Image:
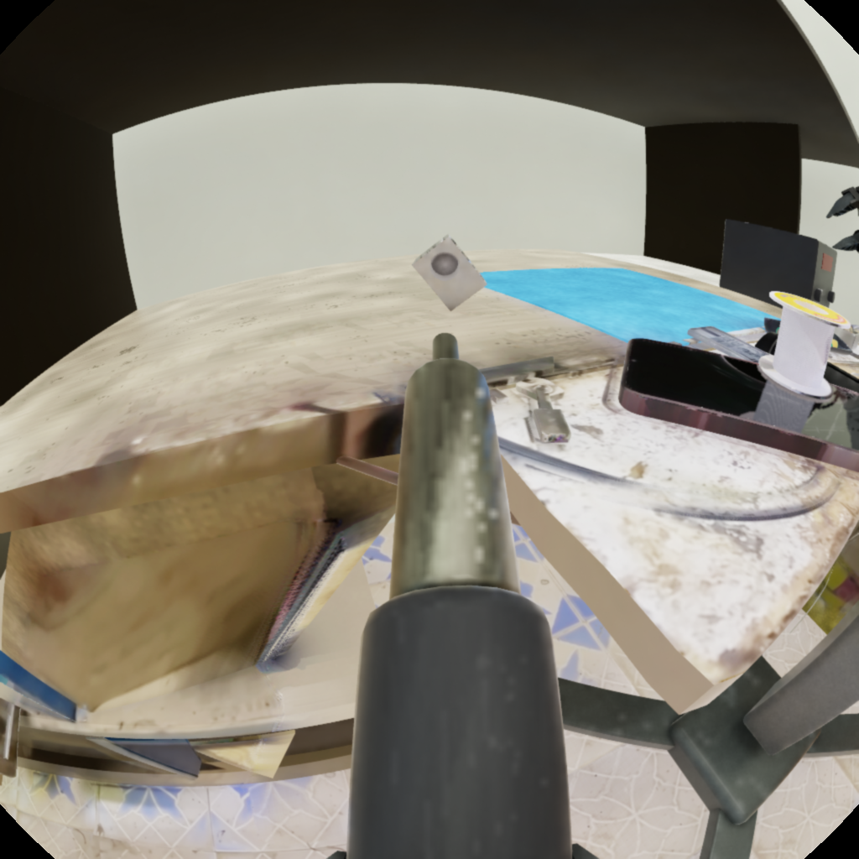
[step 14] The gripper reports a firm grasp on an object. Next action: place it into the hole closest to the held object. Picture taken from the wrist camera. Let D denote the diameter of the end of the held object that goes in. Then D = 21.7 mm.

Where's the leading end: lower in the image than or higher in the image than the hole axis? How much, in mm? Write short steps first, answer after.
Leading end at (445, 343), hole at (444, 266)
Gap along the axis ≈ 202.6 mm
Pushed straight in, it lands at (445, 266)
Its miss has a component of 0.1 px toward the bottom of the picture
Scale that way ≈ 1.2 px/mm
Offset = 0.1 / 1.2 = 0.1 mm
Answer: lower, 0.1 mm
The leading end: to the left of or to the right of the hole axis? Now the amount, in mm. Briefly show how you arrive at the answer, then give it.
Leading end at (445, 343), hole at (444, 266)
Gap along the axis ≈ 202.6 mm
Pushed straight in, it lands at (445, 266)
Its miss has a component of 0.4 px right
Scale that way ≈ 1.25 px/mm
Offset = 0.4 / 1.25 = 0.3 mm
Answer: right, 0.3 mm
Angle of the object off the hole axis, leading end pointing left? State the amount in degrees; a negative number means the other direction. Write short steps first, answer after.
Leading end at (445, 343)
50 mm back along its center line: (450, 457)
If it were straight, that would be at (444, 420)
The difference has a component of 6.9 px right
At about 4.74 px/mm, that's 6.9 / 4.74 = 1.5 mm
Its tail end leans asin(1.5 / 50) = 2° that way, so its leading end points left
Answer: 2
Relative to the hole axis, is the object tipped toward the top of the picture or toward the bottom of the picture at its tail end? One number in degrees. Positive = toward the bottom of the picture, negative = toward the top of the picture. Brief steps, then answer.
Leading end at (445, 343)
50 mm back along its center line: (450, 457)
If it were straight, that would be at (444, 420)
The difference has a component of 40.2 px toward the bottom of the picture
At about 4.01 px/mm, that's 40.2 / 4.01 = 10.0 mm
Its tail end leans asin(10.0 / 50) = 12° that way, so its leading end points toward the top of the picture
Answer: 12
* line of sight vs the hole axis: 7°
